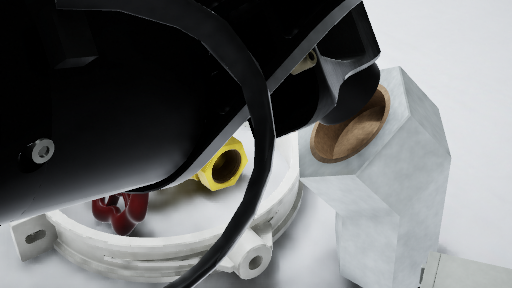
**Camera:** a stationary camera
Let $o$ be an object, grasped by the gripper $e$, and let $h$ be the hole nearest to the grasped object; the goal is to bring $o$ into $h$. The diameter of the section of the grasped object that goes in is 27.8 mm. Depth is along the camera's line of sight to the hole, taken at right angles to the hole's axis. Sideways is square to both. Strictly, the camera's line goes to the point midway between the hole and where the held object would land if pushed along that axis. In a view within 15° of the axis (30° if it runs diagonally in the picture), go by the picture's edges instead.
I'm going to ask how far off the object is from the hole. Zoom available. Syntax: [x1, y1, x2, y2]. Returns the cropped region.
[280, 10, 450, 180]
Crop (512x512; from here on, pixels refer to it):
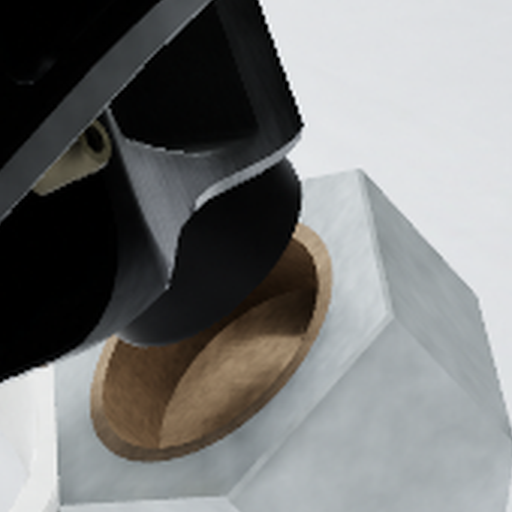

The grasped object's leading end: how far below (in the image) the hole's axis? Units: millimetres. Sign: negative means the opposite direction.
-6.8

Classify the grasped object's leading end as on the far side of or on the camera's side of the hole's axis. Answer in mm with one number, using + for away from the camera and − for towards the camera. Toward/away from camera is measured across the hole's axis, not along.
-2.5

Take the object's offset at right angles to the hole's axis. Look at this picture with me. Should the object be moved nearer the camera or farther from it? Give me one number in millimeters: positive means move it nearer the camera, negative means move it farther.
-2.5 mm

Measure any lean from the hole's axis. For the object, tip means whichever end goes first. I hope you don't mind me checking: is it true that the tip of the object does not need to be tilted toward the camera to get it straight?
Yes

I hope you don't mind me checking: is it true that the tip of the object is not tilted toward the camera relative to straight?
No
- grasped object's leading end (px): (207, 254)
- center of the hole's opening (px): (207, 337)
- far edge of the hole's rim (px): (157, 286)
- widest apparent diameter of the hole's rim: 266 px
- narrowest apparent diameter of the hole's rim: 149 px
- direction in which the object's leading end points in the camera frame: [0.67, 0.58, 0.47]
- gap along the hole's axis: 9.8 mm
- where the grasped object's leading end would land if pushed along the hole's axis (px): (257, 304)
